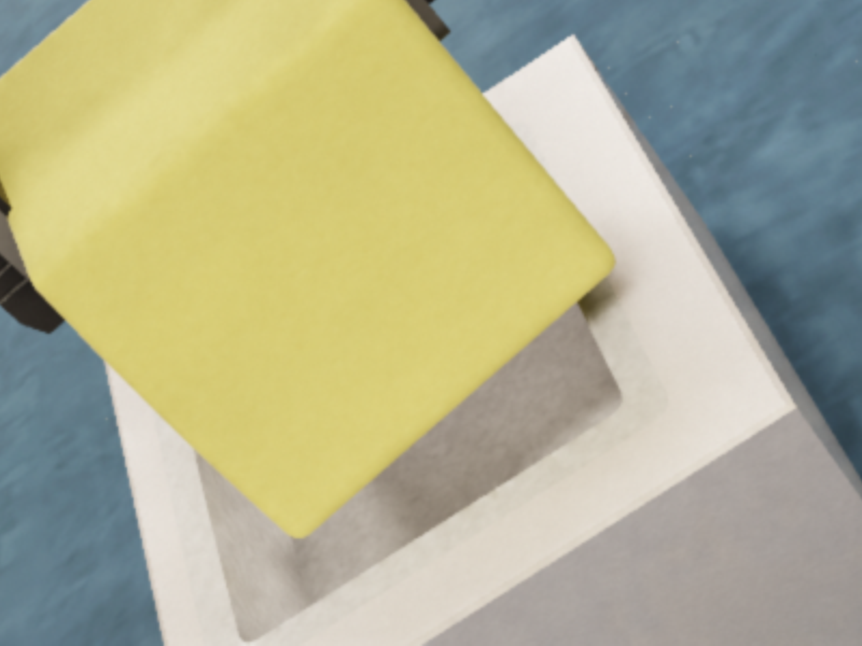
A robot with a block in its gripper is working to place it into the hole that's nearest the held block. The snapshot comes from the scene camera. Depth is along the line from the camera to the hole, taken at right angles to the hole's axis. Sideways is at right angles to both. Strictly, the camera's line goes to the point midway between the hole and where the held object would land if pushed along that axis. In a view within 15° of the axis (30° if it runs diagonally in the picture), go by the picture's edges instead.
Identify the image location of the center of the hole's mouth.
[381, 385]
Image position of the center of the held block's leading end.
[395, 316]
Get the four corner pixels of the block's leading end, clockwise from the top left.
[197, 357], [474, 113], [624, 267], [303, 551]
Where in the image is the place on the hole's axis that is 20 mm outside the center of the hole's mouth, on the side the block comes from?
[320, 316]
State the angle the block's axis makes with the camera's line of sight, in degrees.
57°
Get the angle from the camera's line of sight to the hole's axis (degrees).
51°
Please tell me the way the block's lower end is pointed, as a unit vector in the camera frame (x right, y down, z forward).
[0.57, 0.65, 0.50]
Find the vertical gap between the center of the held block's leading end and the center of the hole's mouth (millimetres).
4.9 mm
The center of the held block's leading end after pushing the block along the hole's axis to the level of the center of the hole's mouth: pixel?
[409, 332]
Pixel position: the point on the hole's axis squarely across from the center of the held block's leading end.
[366, 369]
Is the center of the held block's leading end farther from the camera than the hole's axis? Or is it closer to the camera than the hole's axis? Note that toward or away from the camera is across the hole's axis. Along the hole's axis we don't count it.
farther
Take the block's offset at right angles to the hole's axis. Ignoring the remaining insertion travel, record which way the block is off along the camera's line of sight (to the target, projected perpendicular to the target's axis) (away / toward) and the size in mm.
Away, 6.0 mm
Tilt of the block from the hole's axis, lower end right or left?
right
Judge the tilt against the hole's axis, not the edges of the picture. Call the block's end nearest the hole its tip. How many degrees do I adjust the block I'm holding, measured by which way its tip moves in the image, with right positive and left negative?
-2°
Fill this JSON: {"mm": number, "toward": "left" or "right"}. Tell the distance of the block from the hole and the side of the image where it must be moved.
{"mm": 9.9, "toward": "left"}
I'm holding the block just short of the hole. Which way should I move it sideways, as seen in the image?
Left.
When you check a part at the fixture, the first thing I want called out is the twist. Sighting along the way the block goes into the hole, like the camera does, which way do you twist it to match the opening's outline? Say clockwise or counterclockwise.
clockwise
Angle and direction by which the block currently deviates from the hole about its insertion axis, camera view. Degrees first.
10° counterclockwise
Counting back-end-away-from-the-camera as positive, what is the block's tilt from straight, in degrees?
5 degrees
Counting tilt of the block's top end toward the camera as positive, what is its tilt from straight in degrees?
-5°
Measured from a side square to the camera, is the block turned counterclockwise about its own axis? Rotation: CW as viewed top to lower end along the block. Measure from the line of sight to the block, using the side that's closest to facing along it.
no
